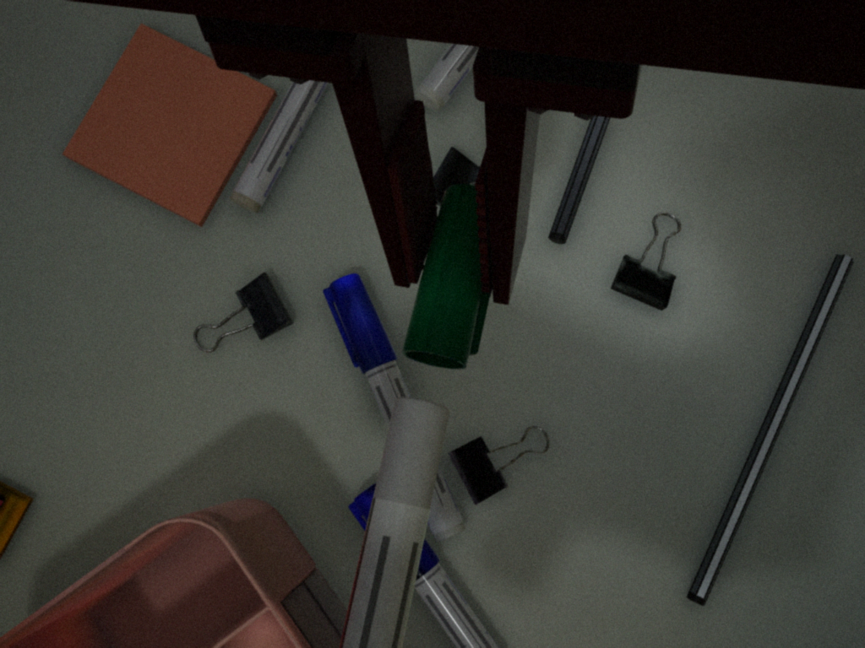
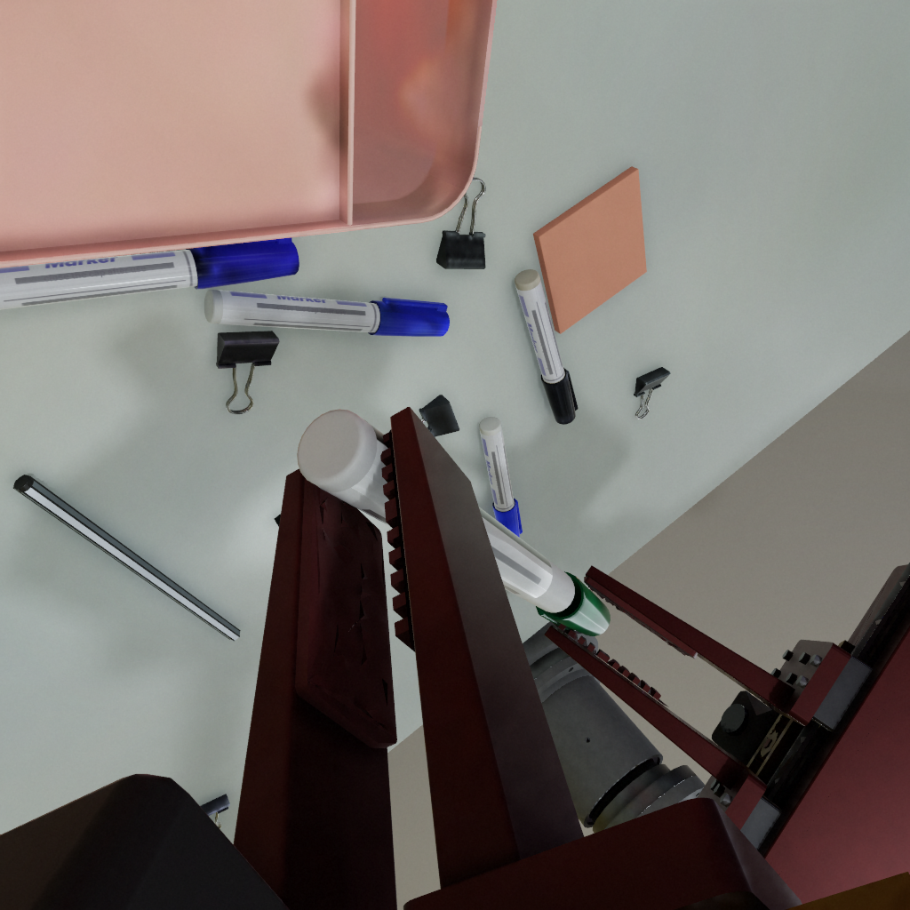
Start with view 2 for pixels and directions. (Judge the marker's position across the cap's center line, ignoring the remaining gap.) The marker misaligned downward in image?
Yes
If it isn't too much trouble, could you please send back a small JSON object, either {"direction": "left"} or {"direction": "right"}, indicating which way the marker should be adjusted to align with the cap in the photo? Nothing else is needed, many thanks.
{"direction": "left"}
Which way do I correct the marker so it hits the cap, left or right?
left
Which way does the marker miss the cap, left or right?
right
